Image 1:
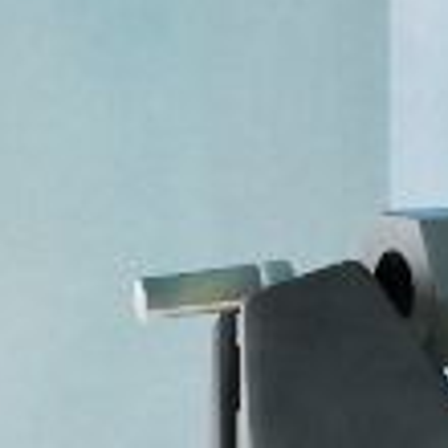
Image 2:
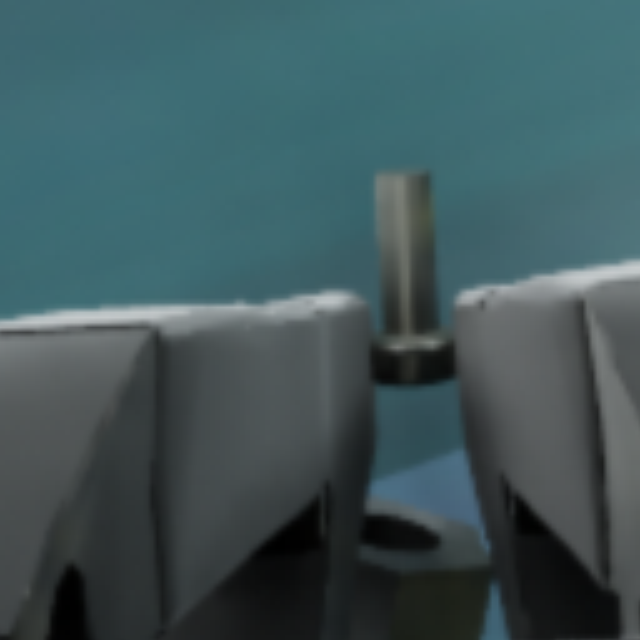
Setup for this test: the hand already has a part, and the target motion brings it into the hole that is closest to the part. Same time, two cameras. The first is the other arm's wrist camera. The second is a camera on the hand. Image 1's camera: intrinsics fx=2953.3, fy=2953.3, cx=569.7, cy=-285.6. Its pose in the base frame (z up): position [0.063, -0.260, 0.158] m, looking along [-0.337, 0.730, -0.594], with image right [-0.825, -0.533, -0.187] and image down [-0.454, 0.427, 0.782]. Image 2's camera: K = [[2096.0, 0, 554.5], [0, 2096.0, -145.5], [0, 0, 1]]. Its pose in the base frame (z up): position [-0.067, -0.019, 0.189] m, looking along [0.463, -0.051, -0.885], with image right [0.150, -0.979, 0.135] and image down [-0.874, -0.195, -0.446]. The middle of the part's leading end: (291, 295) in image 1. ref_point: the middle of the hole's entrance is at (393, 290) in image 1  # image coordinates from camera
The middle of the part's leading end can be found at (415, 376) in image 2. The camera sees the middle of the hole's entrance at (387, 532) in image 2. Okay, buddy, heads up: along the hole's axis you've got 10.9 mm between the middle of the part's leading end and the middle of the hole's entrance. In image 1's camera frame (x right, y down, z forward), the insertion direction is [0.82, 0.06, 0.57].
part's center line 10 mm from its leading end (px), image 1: (186, 309)
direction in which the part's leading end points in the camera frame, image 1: [0.93, -0.05, 0.37]
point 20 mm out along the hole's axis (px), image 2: (443, 248)
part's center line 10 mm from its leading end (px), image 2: (407, 233)
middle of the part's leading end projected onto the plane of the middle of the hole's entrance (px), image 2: (384, 530)
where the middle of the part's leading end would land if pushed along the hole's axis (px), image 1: (392, 289)
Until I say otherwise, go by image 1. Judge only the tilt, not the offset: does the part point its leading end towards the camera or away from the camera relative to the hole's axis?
towards
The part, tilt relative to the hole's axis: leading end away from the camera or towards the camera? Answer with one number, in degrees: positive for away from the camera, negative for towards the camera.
-14
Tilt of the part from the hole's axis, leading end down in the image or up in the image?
up
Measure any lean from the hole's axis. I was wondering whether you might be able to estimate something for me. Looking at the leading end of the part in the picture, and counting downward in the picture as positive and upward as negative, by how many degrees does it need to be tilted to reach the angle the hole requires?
+4°
